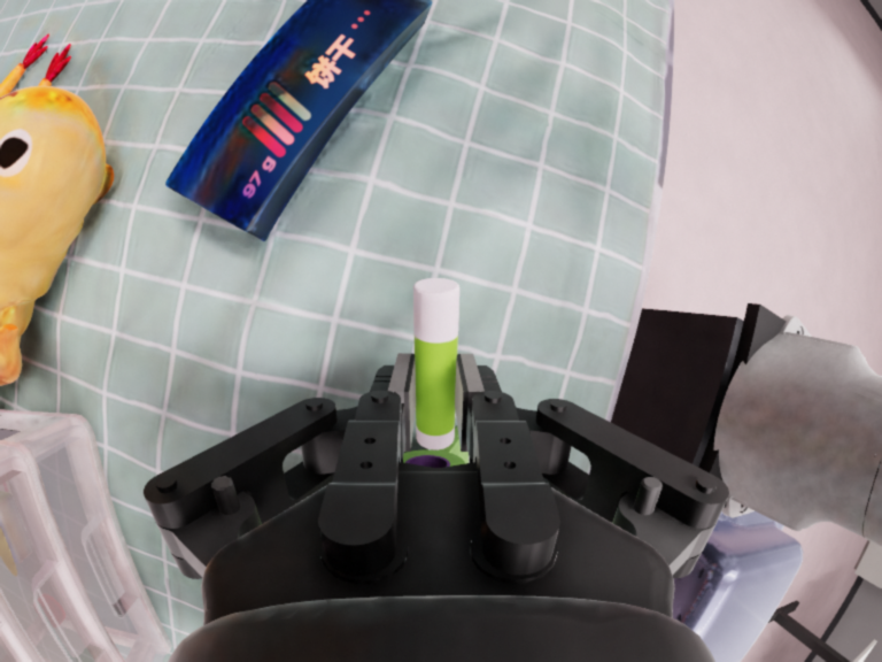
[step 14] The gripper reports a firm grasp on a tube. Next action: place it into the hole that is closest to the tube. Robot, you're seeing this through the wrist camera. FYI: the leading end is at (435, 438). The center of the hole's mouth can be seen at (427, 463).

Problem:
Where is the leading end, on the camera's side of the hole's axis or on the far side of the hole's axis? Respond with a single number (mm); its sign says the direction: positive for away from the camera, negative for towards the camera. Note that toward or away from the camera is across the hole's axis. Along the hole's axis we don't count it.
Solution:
-1.8

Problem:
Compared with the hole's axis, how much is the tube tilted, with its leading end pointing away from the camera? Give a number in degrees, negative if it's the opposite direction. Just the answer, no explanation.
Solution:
20

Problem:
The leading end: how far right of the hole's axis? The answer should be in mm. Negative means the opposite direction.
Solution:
3.4

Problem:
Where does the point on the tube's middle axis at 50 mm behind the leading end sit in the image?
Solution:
(436, 335)

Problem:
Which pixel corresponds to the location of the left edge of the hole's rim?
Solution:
(408, 463)

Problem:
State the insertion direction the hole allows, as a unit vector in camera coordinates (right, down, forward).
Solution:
[-0.01, 1.00, 0.10]

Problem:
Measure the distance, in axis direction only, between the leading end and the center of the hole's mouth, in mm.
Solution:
13.1 mm

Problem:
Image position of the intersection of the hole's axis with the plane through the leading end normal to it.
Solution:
(427, 436)

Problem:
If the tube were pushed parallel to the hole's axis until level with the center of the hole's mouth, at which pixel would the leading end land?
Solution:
(435, 465)
